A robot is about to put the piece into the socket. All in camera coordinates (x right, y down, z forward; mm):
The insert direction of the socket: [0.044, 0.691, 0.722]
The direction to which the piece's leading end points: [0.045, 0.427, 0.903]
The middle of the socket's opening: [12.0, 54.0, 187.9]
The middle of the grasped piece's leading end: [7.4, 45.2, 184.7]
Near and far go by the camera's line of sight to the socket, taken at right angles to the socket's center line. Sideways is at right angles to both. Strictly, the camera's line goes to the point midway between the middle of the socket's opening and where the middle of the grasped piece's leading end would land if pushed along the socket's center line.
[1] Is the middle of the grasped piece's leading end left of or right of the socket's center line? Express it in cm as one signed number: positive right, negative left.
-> -0.4
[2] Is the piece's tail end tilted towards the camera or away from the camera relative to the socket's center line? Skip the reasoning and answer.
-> Towards
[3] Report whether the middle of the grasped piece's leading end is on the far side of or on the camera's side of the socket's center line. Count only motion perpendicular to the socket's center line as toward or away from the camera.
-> Far side
